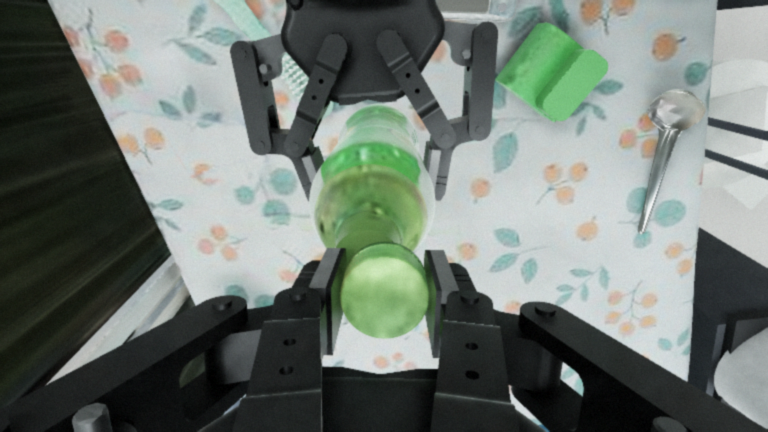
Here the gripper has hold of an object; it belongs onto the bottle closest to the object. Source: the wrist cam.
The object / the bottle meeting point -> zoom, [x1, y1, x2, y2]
[280, 160, 480, 360]
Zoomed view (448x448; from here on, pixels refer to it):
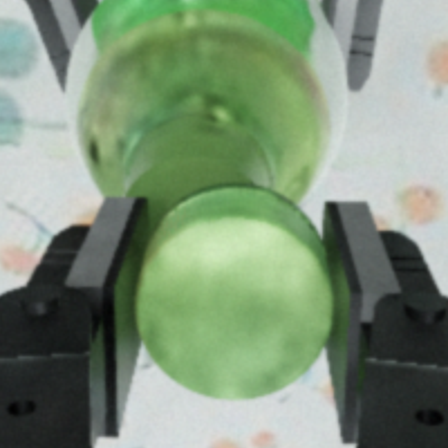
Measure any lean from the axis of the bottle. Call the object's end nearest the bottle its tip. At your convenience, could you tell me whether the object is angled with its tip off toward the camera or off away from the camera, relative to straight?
Away
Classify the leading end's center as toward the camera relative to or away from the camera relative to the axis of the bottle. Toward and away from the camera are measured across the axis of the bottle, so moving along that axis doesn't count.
away
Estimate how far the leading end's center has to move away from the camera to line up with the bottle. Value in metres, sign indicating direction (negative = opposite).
-0.0055
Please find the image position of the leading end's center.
[235, 270]
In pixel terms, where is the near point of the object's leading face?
[242, 182]
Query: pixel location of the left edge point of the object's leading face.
[143, 263]
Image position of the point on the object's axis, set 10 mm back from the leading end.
[234, 294]
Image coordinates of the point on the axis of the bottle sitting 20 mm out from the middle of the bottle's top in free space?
[186, 290]
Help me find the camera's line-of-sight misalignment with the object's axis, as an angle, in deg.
21.1°
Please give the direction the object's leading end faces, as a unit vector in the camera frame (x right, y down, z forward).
[0.01, -0.21, 0.98]
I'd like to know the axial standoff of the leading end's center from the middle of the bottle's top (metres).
0.0045 m
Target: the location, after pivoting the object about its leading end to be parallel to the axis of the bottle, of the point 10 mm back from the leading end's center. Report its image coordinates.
[234, 304]
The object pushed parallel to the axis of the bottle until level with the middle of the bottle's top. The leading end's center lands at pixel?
[235, 256]
